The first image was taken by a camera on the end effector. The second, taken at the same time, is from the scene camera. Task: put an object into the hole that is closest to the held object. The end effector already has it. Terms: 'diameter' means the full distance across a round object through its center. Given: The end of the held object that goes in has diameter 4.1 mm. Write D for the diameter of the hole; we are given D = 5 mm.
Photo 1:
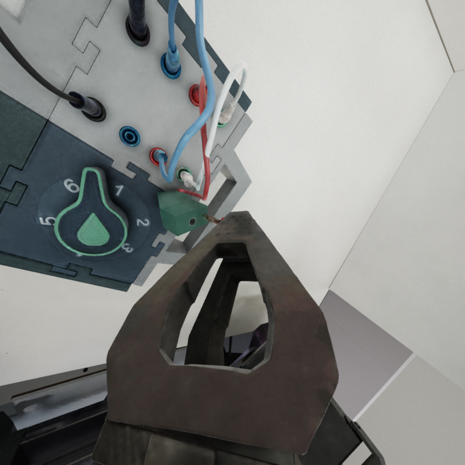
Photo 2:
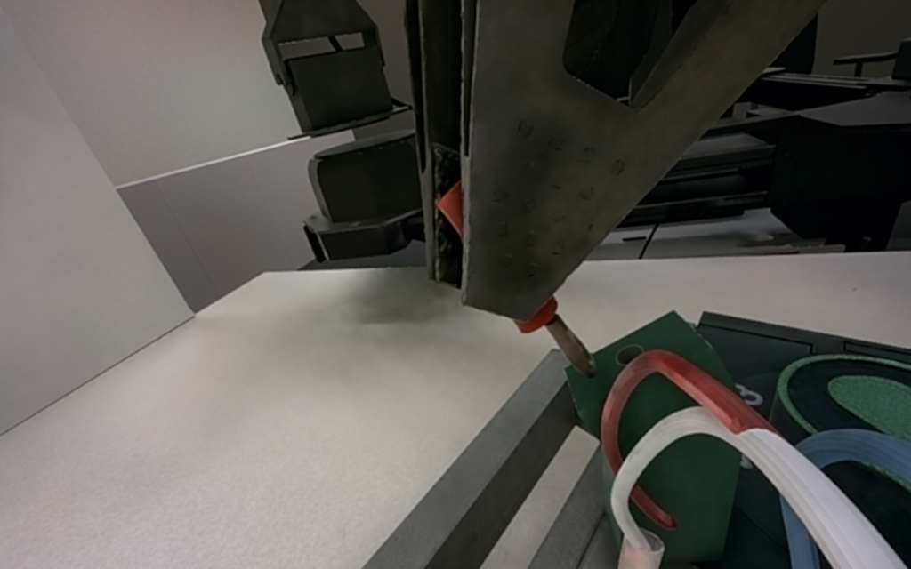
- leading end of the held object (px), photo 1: (203, 215)
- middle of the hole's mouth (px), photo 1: (192, 221)
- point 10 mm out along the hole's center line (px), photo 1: (202, 227)
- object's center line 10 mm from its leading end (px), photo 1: (214, 220)
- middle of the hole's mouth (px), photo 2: (629, 354)
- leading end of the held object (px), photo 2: (591, 373)
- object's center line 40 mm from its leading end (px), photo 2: (471, 205)
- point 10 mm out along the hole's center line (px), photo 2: (603, 317)
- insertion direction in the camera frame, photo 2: [0.60, 0.75, 0.27]
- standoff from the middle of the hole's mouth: 0.0024 m
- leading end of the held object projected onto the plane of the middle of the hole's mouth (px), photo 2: (597, 382)
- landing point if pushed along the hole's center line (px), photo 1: (201, 214)
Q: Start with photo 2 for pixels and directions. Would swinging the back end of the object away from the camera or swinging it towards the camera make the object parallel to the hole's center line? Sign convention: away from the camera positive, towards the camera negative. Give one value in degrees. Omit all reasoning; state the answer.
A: 0
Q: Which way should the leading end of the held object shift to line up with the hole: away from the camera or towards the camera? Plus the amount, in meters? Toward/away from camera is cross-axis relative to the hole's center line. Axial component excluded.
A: away, 0.0022 m
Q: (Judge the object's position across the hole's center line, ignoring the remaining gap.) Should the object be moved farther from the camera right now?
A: Yes
